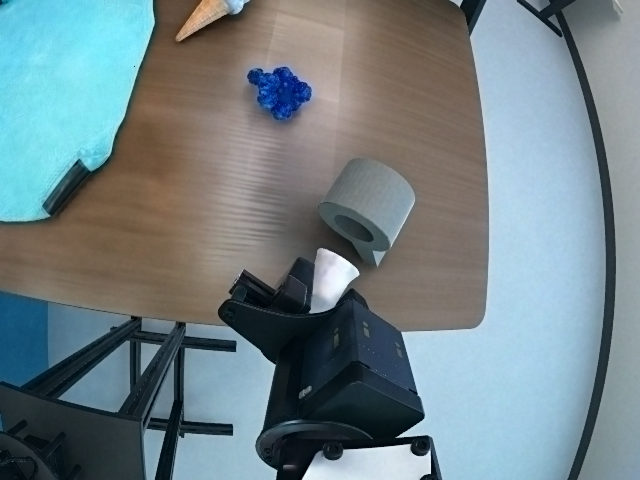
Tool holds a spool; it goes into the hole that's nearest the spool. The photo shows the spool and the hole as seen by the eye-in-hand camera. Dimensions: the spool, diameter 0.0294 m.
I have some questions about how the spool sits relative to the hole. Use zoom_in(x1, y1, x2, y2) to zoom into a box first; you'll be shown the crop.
zoom_in(270, 180, 450, 360)
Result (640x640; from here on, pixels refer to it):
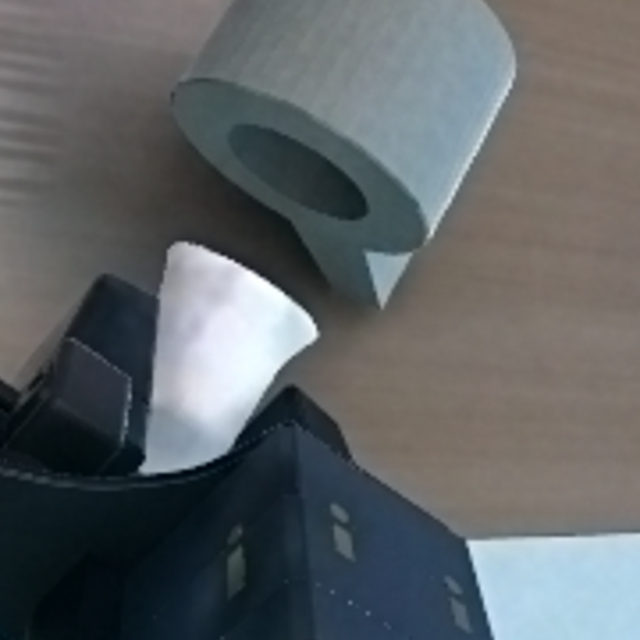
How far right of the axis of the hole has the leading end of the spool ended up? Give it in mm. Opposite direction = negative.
3
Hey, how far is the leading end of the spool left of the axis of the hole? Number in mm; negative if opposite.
-3
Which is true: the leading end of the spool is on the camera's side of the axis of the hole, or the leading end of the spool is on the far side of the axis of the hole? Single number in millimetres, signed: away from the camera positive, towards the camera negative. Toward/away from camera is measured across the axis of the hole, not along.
-22
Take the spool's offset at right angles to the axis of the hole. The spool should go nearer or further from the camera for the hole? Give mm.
Further, 22 mm.
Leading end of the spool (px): [244, 289]
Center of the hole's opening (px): [296, 173]
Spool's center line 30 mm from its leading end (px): [152, 438]
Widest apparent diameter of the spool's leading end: 170 px
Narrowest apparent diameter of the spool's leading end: 36 px
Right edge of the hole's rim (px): [366, 215]
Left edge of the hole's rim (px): [226, 131]
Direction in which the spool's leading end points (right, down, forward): [0.53, -0.82, 0.24]
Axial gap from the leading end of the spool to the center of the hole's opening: 31 mm
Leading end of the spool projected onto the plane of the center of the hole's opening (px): [330, 146]
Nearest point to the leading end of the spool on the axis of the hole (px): [217, 304]
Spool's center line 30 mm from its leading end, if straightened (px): [153, 438]
